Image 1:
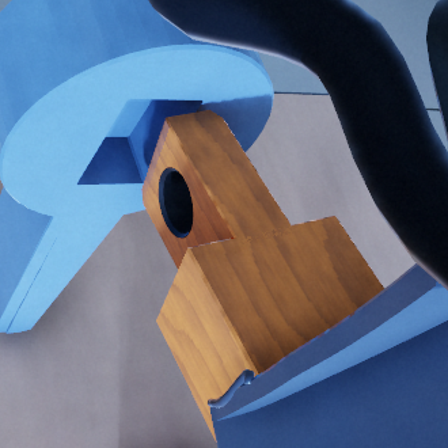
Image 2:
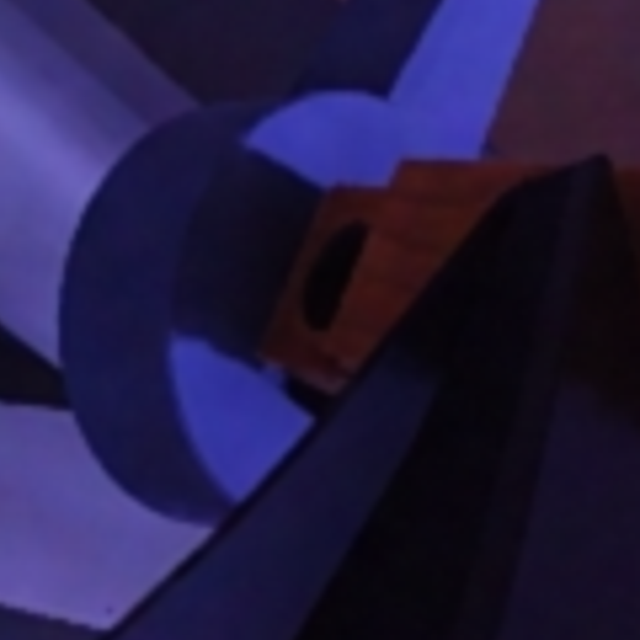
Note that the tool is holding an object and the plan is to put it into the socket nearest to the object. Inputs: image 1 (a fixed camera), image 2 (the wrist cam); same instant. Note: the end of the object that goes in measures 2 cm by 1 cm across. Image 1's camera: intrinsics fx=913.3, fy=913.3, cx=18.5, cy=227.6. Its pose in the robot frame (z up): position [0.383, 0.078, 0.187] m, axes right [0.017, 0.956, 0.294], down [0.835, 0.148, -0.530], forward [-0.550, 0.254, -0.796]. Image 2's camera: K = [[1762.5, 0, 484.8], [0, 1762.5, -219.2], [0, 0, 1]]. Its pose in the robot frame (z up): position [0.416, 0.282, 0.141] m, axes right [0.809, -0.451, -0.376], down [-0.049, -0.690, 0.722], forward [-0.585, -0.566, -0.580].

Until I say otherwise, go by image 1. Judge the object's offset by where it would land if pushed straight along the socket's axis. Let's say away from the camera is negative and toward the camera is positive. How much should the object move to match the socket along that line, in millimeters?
+3 mm
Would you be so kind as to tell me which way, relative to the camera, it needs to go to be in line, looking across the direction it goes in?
Toward the camera
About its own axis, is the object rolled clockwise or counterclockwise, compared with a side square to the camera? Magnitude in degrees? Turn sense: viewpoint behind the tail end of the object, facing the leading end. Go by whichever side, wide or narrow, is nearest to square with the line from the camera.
Clockwise, 33°
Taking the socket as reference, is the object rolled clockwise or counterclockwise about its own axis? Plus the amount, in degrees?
Counterclockwise, 9°
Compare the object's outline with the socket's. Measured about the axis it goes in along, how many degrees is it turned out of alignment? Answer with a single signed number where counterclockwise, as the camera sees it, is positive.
+9 degrees
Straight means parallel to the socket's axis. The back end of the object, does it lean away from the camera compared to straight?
No
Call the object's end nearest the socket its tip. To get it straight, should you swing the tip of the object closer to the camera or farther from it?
closer
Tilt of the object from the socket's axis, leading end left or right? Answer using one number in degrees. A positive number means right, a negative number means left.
-8
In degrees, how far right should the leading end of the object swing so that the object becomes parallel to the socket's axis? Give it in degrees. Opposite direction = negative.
+8
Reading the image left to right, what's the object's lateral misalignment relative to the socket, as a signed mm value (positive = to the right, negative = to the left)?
+6 mm
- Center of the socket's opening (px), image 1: [137, 144]
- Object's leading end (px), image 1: [174, 150]
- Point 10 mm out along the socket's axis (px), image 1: [154, 192]
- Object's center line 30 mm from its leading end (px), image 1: [254, 288]
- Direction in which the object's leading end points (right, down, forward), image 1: [-0.32, -0.77, 0.56]
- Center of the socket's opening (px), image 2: [350, 309]
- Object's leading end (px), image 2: [320, 285]
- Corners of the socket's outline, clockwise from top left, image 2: [354, 182], [432, 250], [345, 443], [259, 375]
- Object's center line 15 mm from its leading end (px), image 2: [396, 297]
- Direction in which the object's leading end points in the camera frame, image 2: [-0.59, 0.15, 0.79]
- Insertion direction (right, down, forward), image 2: [-0.69, 0.20, 0.69]
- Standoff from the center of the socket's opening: 2 mm
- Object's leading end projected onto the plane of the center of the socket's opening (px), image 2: [310, 285]
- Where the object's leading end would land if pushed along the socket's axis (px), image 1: [171, 141]
